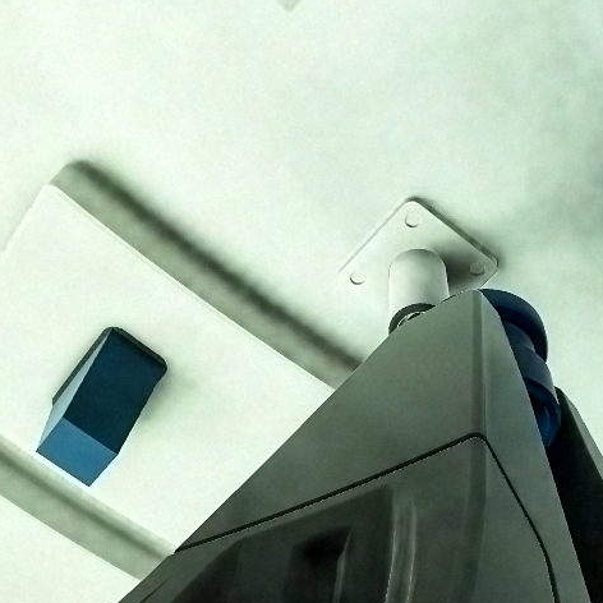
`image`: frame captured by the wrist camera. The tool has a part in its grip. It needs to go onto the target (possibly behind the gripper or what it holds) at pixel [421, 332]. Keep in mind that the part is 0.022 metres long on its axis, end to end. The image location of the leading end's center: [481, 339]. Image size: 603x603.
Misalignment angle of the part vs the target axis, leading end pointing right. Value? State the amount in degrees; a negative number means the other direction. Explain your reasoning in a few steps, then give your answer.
Leading end at [481, 339]
10 mm back along its center line: [489, 394]
If it were straight, that would be at [491, 392]
The difference has a component of 2.0 px left
At about 9.59 px/mm, that's 2.0 / 9.59 = 0.2 mm
Its tail end leans asin(0.2 / 10) = 1° that way, so its leading end points right
Final answer: 1
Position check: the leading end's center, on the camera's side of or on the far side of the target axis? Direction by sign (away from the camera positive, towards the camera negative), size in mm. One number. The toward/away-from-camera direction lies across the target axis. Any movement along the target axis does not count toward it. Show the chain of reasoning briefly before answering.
Leading end at [481, 339], target at [421, 332]
Gap along the axis ≈ 9.5 mm
Pushed straight on, it lands at [473, 297]
Its miss has a component of 29.4 px towards the camera
Scale that way ≈ 6.55 px/mm
Offset = 29.4 / 6.55 = 4.5 mm
Final answer: -4.5
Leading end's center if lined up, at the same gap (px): [424, 377]
